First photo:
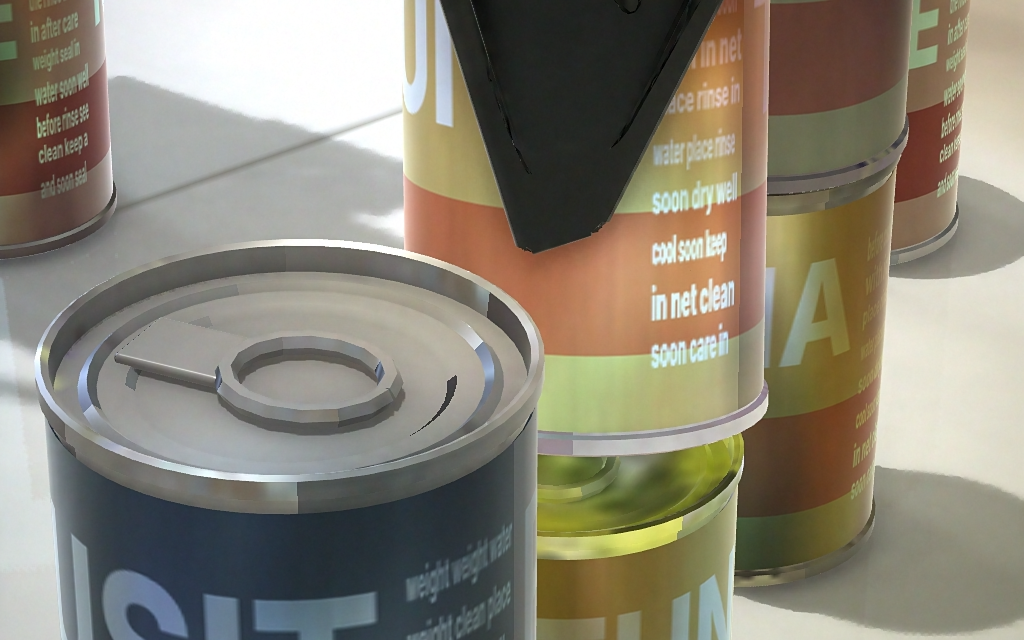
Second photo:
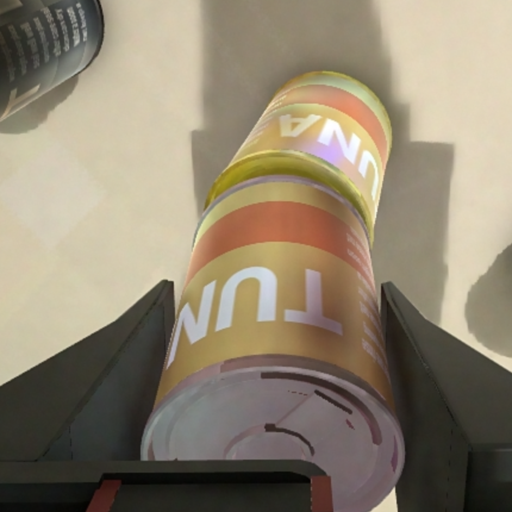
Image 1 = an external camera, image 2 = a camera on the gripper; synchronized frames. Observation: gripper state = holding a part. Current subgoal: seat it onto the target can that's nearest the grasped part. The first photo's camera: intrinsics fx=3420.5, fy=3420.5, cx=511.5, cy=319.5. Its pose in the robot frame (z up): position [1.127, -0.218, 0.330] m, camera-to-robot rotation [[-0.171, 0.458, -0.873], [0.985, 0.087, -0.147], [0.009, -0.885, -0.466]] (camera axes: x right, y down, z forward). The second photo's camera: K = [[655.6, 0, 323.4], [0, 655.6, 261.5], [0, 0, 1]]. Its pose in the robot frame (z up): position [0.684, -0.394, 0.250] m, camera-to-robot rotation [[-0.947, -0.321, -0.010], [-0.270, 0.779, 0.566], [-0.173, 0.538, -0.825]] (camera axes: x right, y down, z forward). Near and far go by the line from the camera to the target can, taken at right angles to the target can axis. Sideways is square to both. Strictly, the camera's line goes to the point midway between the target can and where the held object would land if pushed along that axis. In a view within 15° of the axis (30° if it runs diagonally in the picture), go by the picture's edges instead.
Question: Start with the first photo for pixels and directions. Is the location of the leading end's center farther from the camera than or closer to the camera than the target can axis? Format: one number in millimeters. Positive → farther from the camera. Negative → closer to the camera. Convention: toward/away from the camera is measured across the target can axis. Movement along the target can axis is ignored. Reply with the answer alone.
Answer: 0
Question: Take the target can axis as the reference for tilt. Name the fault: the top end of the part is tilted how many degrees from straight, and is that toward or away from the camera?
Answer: 12 degrees away from the camera
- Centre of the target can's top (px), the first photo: (561, 440)
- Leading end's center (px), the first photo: (584, 401)
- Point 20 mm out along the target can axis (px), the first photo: (564, 319)
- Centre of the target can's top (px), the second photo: (286, 233)
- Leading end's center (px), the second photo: (282, 253)
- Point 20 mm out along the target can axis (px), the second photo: (271, 268)
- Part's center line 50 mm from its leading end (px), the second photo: (278, 368)
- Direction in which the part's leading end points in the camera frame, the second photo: [-0.03, -0.57, 0.82]
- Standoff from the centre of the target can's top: 6 mm
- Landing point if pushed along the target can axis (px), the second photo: (286, 242)
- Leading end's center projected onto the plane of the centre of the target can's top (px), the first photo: (583, 439)
